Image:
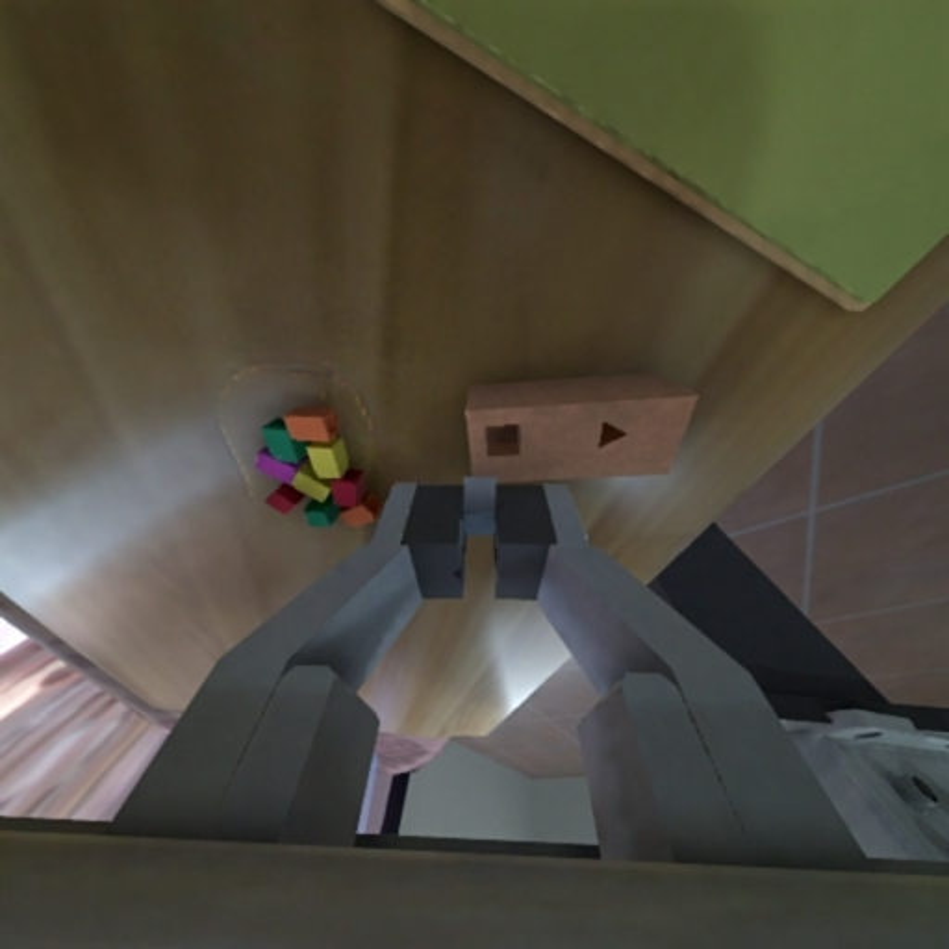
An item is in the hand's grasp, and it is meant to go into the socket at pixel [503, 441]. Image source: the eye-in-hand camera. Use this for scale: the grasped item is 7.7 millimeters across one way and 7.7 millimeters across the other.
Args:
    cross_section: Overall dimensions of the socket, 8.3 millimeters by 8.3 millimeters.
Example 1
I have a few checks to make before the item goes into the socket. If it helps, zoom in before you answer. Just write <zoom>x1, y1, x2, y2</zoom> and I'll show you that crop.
<zoom>370, 390, 560, 580</zoom>
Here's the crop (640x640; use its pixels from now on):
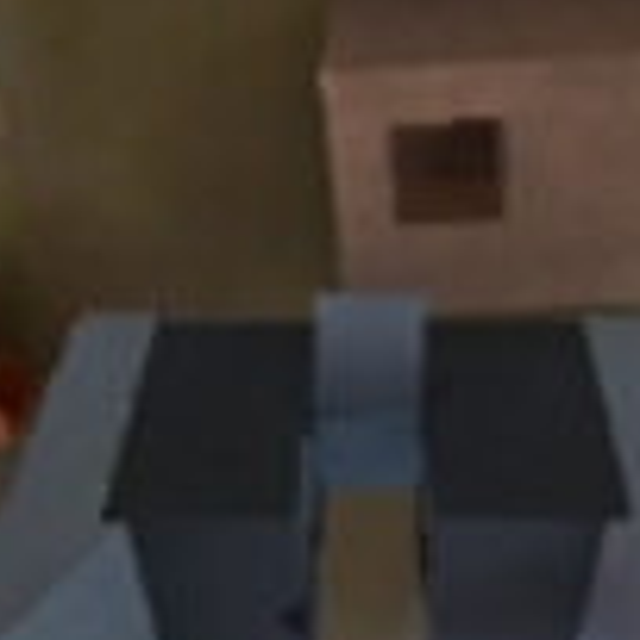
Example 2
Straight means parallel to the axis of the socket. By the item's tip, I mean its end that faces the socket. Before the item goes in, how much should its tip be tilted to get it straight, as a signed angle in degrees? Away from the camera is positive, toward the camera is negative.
+5°
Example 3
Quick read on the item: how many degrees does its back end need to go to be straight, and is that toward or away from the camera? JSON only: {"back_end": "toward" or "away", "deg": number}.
{"back_end": "toward", "deg": 5}
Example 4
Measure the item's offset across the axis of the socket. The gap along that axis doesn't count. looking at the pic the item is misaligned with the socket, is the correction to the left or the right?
to the right
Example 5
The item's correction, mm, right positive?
6 mm
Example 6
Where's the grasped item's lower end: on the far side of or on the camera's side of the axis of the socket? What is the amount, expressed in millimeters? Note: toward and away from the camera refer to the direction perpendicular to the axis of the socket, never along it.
Far side, 9 mm
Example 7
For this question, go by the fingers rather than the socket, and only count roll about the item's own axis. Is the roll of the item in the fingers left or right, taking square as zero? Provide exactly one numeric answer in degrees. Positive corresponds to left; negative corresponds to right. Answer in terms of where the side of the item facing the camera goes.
1
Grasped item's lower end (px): (371, 334)
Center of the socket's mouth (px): (447, 174)
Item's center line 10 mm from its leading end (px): (369, 438)
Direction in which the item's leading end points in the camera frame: [0.03, -0.63, 0.77]
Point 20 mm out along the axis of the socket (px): (468, 343)
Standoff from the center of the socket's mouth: 7 mm
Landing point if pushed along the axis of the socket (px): (372, 280)
